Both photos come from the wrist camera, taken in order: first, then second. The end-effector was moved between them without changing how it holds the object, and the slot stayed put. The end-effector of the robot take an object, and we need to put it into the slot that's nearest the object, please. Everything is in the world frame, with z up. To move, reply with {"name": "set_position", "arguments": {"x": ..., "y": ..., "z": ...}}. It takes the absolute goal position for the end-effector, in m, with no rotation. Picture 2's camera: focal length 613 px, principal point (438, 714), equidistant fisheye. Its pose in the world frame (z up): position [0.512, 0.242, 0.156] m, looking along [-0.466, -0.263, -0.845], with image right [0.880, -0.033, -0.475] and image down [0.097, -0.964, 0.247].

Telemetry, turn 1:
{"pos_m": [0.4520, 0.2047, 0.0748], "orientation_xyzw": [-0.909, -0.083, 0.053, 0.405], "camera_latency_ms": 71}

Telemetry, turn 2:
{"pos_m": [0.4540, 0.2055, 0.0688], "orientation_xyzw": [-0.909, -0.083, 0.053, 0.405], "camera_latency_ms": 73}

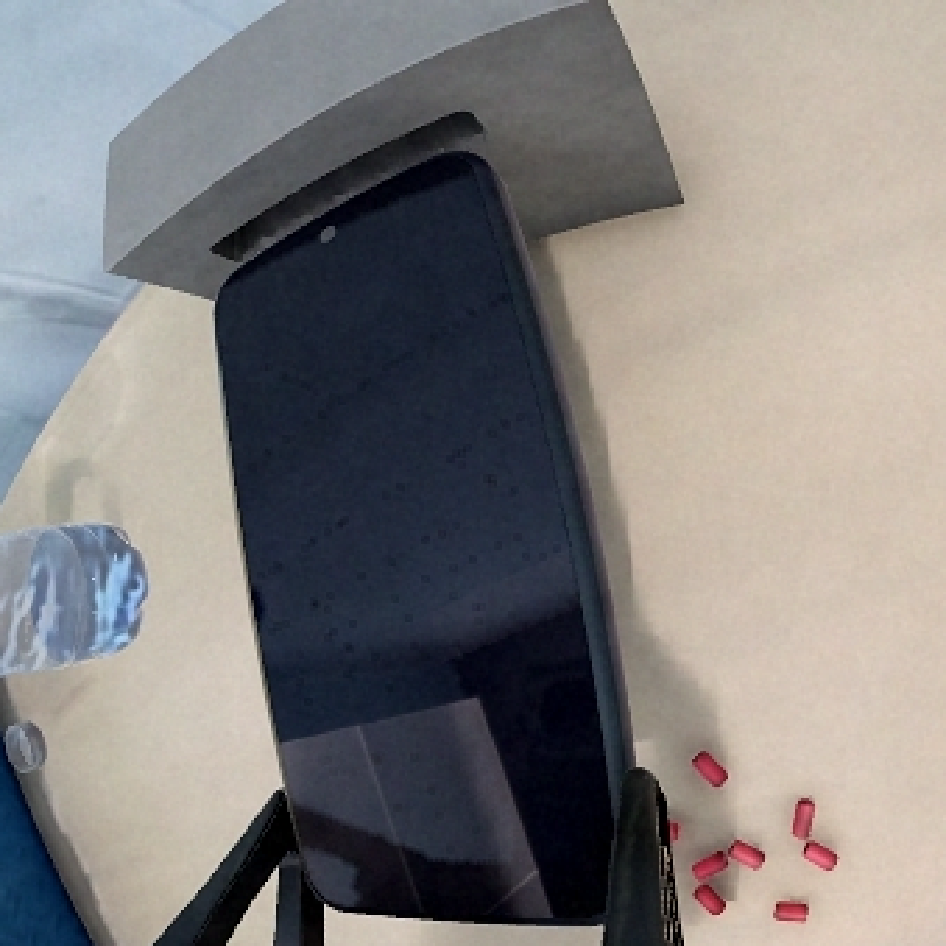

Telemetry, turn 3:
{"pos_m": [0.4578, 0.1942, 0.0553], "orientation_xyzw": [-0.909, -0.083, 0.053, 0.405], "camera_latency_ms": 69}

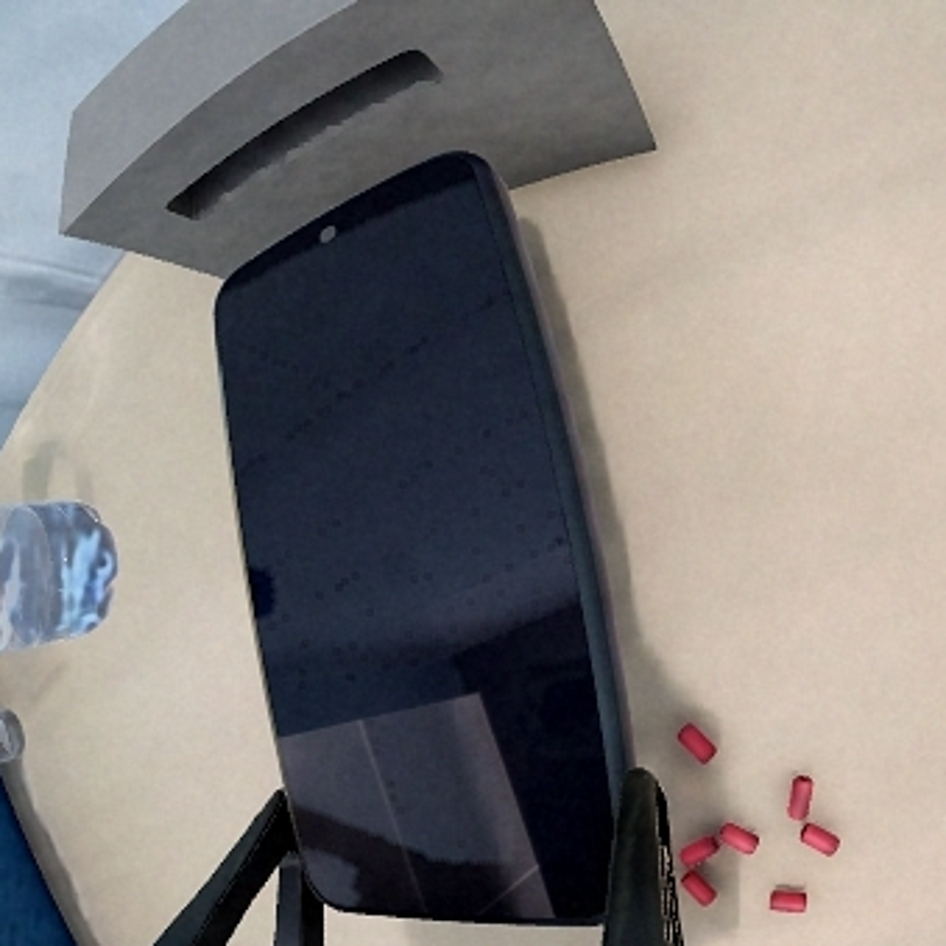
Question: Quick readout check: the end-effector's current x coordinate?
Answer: 0.4578 m
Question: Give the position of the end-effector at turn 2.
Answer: [0.4540, 0.2055, 0.0688]
